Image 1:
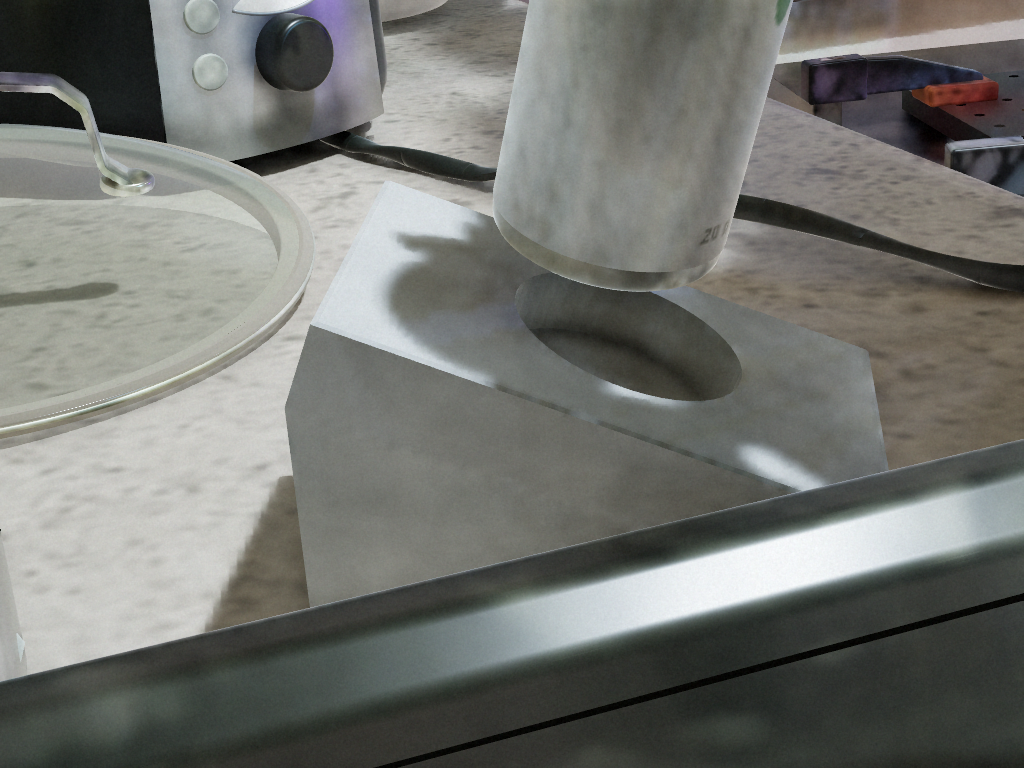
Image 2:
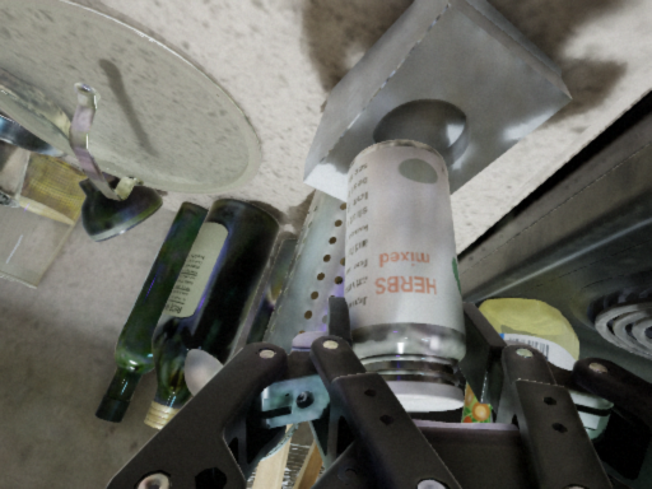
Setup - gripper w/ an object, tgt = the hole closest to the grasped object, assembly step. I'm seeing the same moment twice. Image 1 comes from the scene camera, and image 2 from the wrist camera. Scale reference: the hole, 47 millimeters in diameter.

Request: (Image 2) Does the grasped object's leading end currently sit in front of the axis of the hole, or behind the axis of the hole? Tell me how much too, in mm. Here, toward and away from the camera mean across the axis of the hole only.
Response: Behind, 3 mm
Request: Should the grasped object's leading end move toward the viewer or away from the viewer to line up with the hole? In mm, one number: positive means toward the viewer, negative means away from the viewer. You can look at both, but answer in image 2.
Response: 3
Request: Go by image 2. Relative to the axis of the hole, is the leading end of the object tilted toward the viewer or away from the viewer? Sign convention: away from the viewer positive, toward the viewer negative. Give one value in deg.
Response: -9
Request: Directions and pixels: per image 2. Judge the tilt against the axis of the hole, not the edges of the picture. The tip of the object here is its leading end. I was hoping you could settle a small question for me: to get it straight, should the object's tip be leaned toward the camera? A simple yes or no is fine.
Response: No
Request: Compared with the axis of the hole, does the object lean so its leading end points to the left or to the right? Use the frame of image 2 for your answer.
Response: Right
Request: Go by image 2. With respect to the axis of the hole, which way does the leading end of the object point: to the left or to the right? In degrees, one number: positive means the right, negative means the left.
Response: 2
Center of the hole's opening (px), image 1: (629,333)
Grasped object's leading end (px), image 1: (603,239)
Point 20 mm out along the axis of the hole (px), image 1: (665,244)
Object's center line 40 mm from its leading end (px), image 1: (648,47)
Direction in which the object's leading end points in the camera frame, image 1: [-0.18, 0.83, 0.53]
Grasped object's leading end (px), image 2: (396,169)
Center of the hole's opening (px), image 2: (420,141)
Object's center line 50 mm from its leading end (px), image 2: (400,264)
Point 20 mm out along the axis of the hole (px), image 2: (424,170)
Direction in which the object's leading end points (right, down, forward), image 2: [0.05, -0.88, 0.47]
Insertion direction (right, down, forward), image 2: [0.04, -0.80, 0.60]
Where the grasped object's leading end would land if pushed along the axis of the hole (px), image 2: (394,149)
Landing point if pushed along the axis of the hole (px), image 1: (580,300)
